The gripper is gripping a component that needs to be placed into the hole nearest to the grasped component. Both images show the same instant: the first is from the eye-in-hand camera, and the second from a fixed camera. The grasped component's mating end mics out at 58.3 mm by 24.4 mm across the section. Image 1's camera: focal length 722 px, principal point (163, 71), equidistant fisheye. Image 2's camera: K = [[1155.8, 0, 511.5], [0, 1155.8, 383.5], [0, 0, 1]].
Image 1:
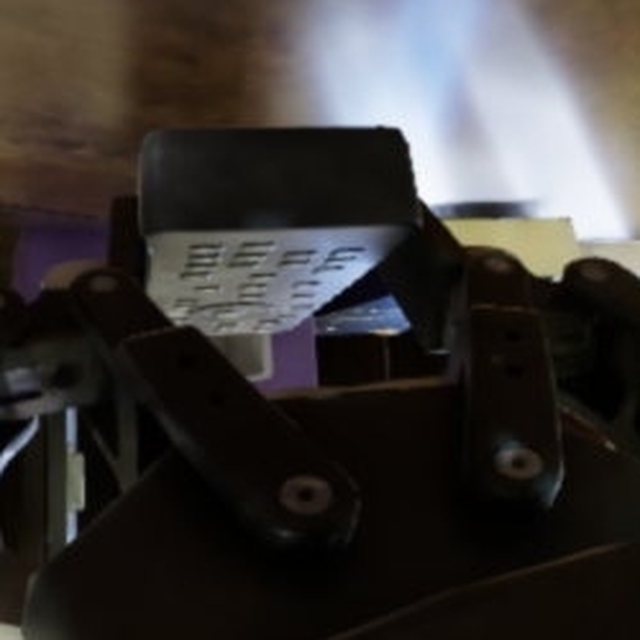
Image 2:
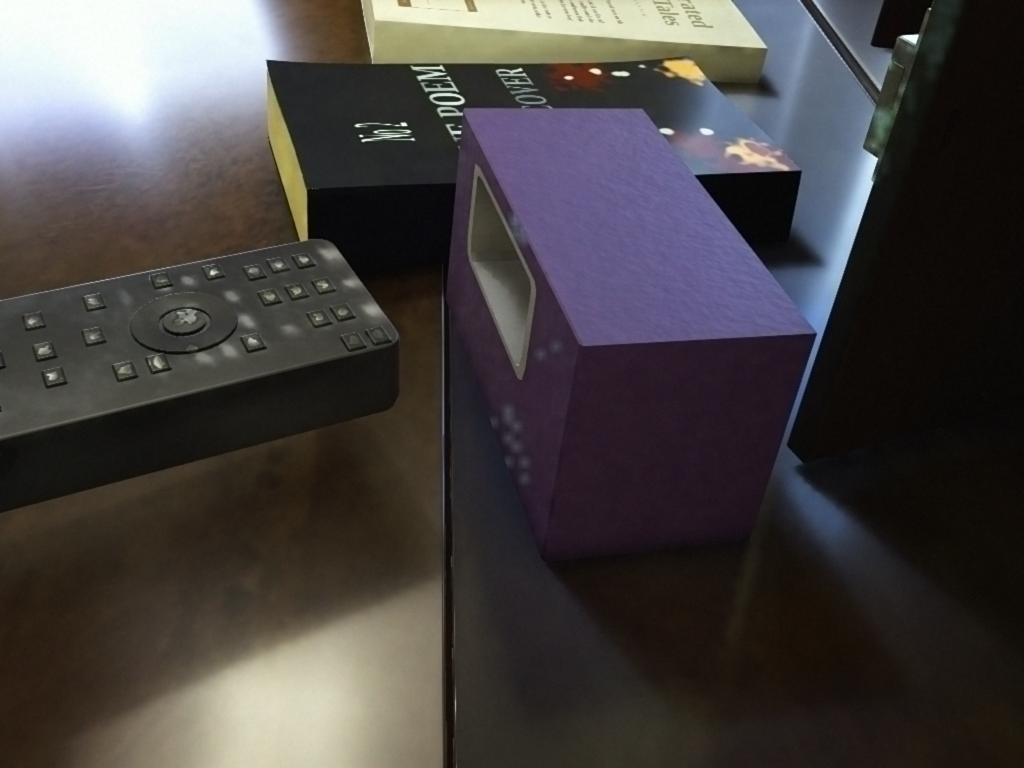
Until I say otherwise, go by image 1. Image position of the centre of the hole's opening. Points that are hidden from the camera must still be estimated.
(193, 343)
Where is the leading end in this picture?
(209, 305)
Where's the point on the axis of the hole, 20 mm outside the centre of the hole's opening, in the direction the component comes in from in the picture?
(209, 339)
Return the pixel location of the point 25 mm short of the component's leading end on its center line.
(218, 292)
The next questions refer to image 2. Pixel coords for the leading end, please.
(366, 317)
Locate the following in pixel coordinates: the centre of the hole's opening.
(497, 267)
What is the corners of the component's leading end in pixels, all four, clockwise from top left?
(331, 237), (404, 337), (403, 404), (333, 300)
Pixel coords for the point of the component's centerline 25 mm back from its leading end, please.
(280, 337)
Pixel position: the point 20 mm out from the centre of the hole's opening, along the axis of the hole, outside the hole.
(429, 270)
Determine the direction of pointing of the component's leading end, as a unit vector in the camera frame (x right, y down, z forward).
[0.89, -0.24, 0.40]
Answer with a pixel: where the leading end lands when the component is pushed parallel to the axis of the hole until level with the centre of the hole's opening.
(498, 311)
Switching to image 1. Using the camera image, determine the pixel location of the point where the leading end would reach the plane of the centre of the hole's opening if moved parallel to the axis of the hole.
(178, 318)
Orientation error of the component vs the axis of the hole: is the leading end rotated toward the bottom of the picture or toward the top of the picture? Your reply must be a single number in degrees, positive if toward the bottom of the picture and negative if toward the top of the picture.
7
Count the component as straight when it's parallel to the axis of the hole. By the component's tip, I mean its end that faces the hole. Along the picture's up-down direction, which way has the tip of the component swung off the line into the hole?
Downward
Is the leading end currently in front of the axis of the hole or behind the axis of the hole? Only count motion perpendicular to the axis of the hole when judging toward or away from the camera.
in front
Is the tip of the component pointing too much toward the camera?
No
